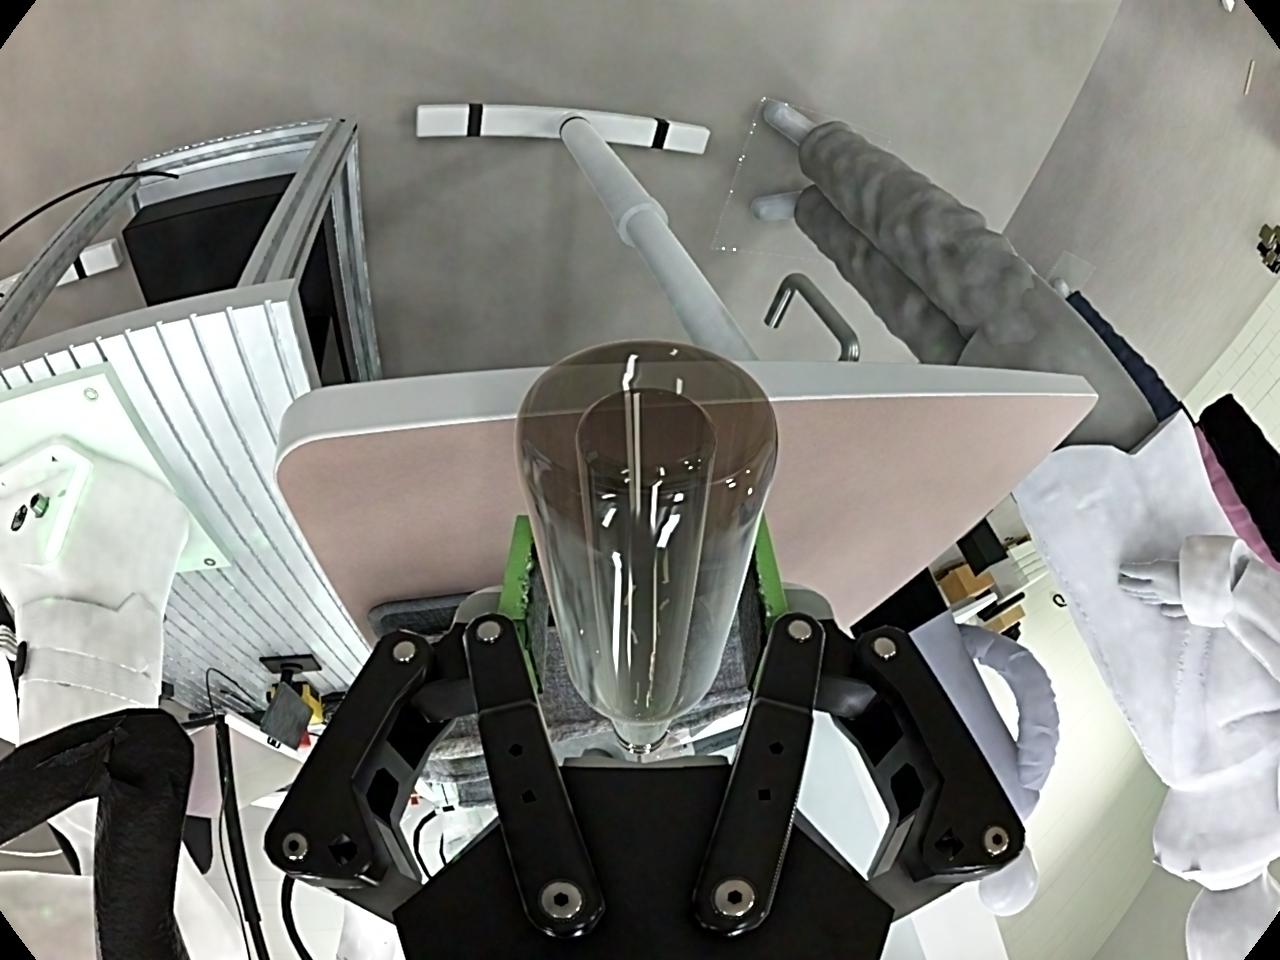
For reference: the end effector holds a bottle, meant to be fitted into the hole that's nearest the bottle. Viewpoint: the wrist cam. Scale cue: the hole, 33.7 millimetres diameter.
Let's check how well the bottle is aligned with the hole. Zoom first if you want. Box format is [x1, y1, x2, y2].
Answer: [550, 610, 790, 850]
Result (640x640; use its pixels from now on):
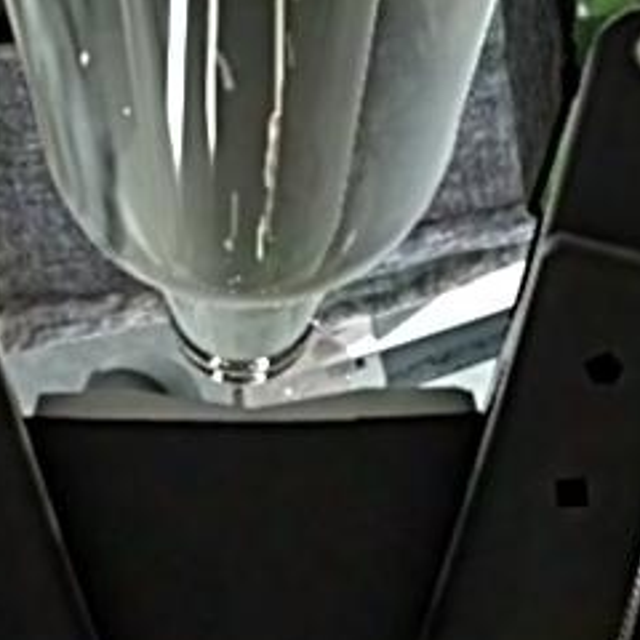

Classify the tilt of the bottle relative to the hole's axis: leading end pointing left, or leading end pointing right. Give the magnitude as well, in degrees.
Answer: Right, 13°

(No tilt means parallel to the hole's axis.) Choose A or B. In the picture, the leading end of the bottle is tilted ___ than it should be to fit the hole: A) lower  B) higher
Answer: A

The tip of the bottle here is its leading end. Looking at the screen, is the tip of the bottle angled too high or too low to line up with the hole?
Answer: Too low

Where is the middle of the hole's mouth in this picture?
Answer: (142, 410)

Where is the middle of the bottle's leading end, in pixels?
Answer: (242, 323)

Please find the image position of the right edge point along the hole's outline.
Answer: (204, 412)

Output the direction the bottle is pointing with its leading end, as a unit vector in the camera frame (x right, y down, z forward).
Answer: [0.00, 0.70, 0.72]

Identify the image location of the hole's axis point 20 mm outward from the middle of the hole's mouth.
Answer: (156, 400)

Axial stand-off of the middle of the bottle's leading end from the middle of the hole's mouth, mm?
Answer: Hard to tell when looking along the axis: probably 98 to 138 mm. A look from the side would help.

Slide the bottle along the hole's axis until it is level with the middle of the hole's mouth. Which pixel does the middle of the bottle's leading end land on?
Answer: (126, 409)

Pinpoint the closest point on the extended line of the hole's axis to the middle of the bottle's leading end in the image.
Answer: (265, 323)
